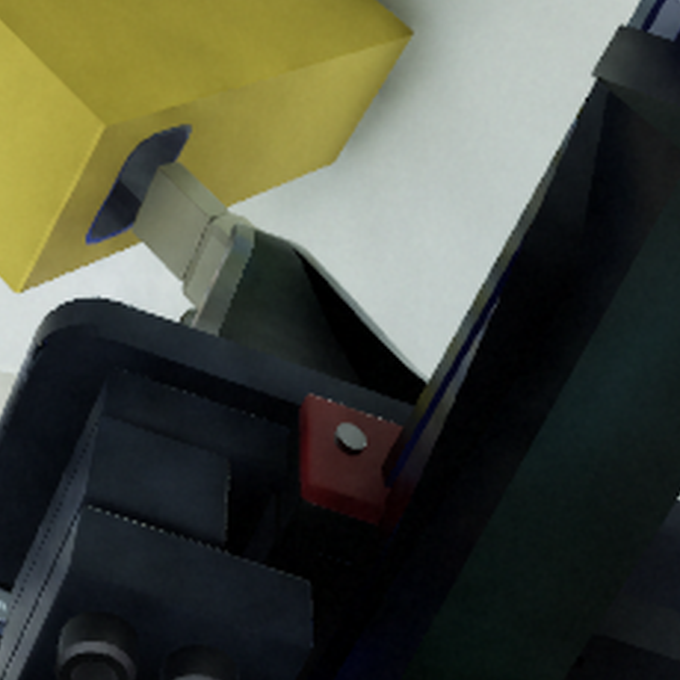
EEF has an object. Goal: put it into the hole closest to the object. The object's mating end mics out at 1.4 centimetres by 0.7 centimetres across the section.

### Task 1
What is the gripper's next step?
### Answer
Swing the object's tail end 8° away from the viewer, pivoting on its leading end. Then guide it straight in.
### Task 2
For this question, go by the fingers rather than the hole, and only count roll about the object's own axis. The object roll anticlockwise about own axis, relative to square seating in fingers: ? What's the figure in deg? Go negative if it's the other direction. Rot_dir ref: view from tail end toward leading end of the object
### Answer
1
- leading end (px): [154, 195]
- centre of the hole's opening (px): [138, 184]
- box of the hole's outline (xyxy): [83, 125, 193, 244]
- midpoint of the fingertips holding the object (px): [248, 285]
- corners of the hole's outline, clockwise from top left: [137, 143], [193, 125], [140, 222], [83, 244]
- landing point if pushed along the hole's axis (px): [141, 182]
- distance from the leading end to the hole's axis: 0.5 mm
